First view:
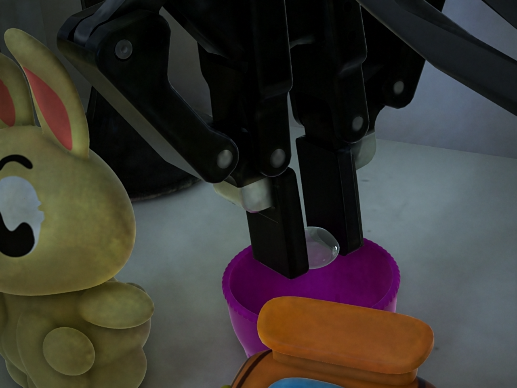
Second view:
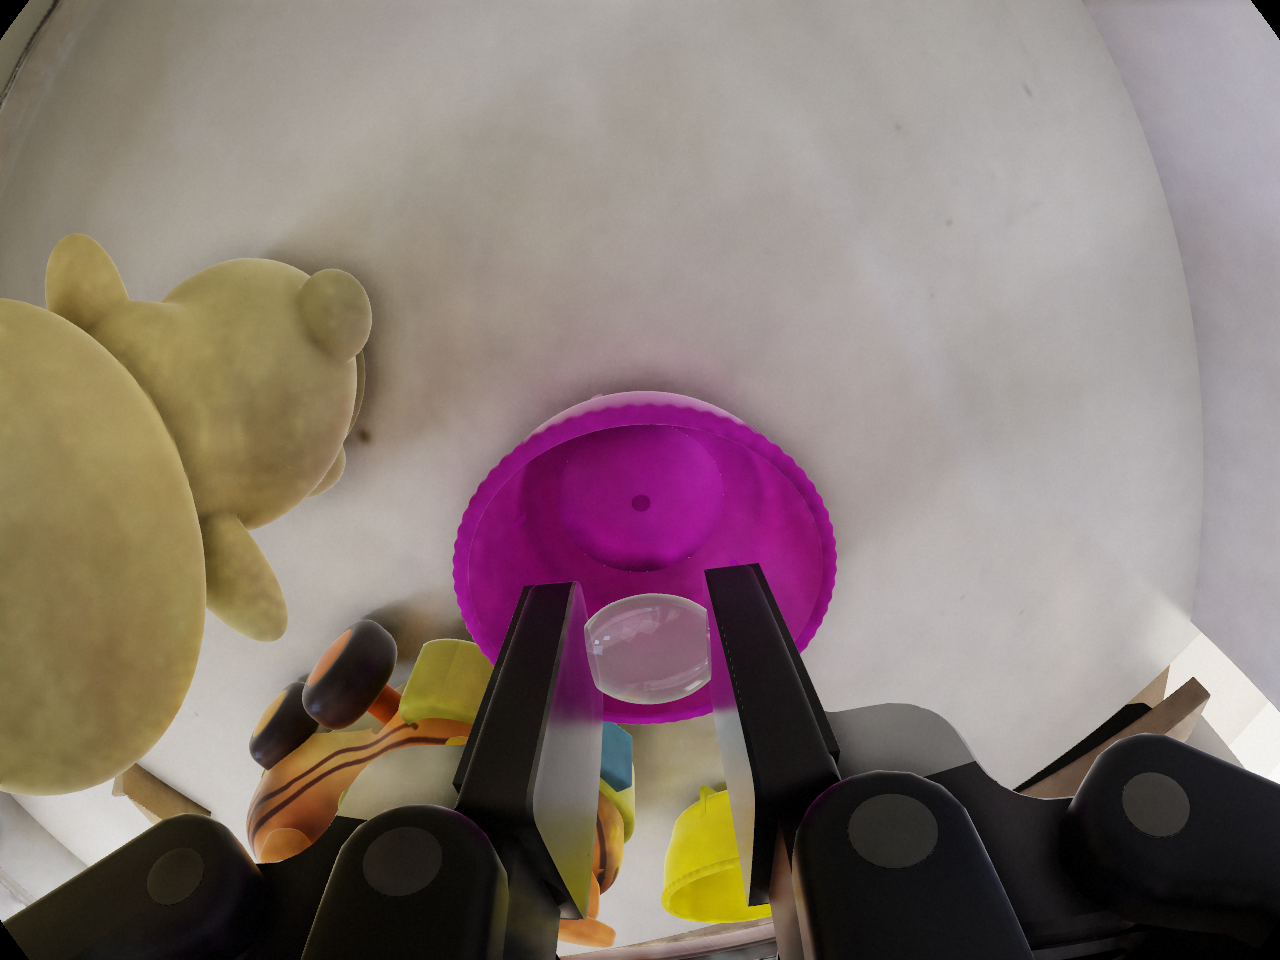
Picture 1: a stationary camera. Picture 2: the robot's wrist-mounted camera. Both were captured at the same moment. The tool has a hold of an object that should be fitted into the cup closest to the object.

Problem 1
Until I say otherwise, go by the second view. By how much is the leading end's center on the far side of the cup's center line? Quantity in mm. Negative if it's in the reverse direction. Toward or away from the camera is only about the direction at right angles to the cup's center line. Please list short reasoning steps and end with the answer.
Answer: The second view: leading end at (650, 637), cup at (647, 600)
The first view: leading end at (310, 254), cup at (310, 274)
Let g be the gap along the axis, d the offset away from the second view's camera, and s the offset to the right in the second view
s ≈ 0.0 mm
In the second view it looks 5.2 mm out along the axis: 0.6 g + 0.8 d = 5.2
In the first view it looks 6.7 mm out along the axis: 0.83 g - 0.46 d + 0.31 s = 6.7
Solving: g = 8.2 mm, d = 0.3 mm
=> 0.3
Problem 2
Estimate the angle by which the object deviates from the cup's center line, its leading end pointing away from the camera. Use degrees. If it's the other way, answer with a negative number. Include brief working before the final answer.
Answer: If it were straight, the object would be seen about 41° from end-on
It's seen about 46° from end-on
Its tail end leans 46 - 41 = 5° away from the camera, so its leading end points towards the camera
=> -5
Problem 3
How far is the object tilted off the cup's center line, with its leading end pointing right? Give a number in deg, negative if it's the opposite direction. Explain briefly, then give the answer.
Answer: Leading end at (650, 637)
10 mm back along its center line: (653, 694)
If it were straight, that would be at (654, 690)
The difference has a component of 1.6 px left
At about 8.14 px/mm, that's 1.6 / 8.14 = 0.2 mm
Its tail end leans asin(0.2 / 10) = 1° that way, so its leading end points right
=> 1
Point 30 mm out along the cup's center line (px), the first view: (306, 196)
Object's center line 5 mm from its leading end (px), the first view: (309, 242)
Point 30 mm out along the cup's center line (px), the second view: (659, 765)
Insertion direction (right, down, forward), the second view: [-0.03, -0.41, 0.91]
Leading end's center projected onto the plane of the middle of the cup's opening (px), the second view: (647, 602)
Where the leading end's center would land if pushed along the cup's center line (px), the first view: (311, 275)
